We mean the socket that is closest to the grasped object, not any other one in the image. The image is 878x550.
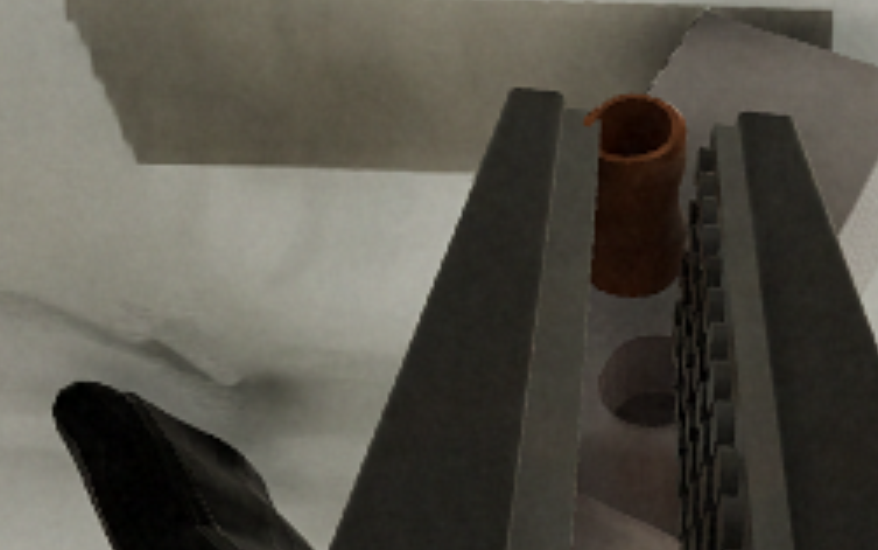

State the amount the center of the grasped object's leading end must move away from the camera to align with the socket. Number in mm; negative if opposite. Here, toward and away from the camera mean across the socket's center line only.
-1.8

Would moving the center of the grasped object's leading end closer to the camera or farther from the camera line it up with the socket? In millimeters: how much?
1.8 mm closer
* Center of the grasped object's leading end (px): x=635, y=266
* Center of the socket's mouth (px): x=655, y=380
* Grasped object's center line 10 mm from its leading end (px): x=634, y=191
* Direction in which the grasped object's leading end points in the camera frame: [0.04, 0.65, 0.76]
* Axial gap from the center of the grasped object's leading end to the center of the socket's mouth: 15.5 mm
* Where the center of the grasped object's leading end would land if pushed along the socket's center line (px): x=638, y=364
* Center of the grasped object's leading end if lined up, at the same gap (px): x=655, y=283
